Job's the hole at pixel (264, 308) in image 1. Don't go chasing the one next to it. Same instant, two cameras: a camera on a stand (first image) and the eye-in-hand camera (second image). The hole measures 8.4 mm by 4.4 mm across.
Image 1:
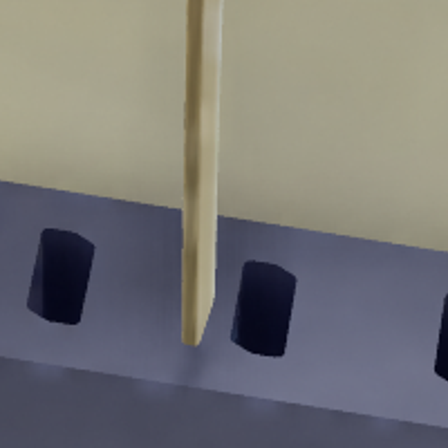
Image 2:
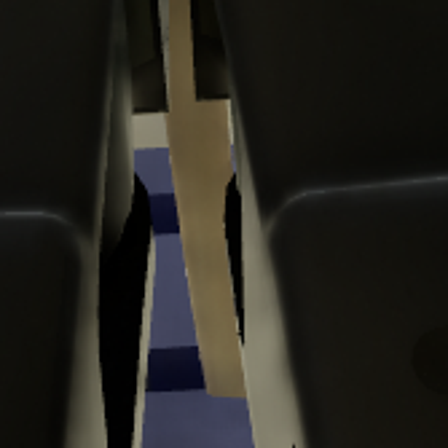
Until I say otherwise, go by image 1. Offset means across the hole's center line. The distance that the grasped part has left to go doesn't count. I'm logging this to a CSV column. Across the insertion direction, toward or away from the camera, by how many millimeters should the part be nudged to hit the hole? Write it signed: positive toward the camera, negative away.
-4.8

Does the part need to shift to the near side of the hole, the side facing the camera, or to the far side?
far

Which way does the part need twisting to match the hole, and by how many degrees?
Counterclockwise, 7.1°

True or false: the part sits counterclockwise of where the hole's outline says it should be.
False.

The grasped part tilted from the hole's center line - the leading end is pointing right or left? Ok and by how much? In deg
Right, 0.6°

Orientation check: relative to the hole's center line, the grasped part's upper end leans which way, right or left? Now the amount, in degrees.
Left, 0.6°

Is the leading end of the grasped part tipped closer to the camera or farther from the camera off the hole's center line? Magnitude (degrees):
Closer, 1.1°

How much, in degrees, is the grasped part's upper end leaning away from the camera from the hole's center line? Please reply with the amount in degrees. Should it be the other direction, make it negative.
1.1

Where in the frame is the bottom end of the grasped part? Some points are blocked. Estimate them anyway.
(198, 320)

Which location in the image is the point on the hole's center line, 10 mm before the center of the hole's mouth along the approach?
(271, 245)

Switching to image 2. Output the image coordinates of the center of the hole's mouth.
(181, 368)

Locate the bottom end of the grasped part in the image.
(232, 391)

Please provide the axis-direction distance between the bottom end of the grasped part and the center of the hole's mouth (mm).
5.8 mm

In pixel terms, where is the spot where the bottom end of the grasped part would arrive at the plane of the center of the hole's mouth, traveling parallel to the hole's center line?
(233, 412)

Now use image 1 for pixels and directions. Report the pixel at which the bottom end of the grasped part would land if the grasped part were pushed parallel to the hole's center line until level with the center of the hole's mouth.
(195, 355)
